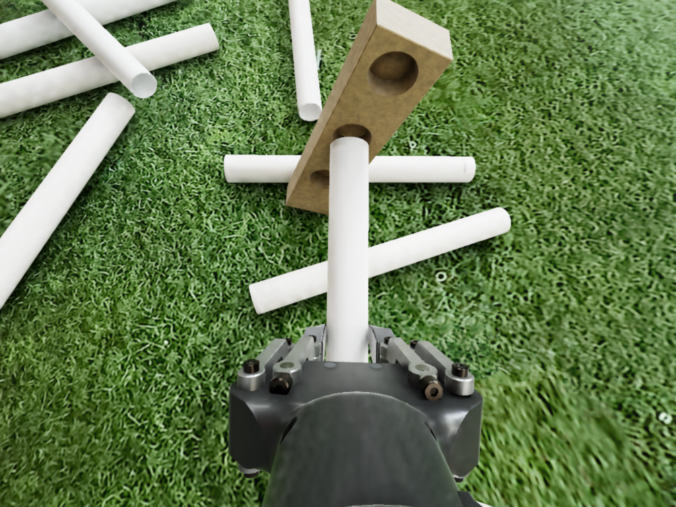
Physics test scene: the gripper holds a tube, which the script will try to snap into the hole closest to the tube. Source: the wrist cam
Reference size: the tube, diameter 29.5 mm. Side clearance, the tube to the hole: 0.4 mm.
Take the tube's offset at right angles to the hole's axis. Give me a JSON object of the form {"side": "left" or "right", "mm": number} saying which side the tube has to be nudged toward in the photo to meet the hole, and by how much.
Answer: {"side": "right", "mm": 1.8}

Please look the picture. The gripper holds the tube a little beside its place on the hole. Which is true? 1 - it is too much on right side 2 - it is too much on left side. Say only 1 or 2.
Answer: 2

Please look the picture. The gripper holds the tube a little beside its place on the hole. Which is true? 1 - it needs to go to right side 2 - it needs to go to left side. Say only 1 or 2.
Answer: 1

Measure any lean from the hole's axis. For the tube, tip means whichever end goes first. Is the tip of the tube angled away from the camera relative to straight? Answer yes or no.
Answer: no

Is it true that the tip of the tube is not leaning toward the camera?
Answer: No

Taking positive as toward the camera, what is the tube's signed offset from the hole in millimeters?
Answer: -3.4 mm

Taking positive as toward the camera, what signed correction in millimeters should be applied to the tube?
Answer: +3.4 mm

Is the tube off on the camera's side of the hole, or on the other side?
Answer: the other side
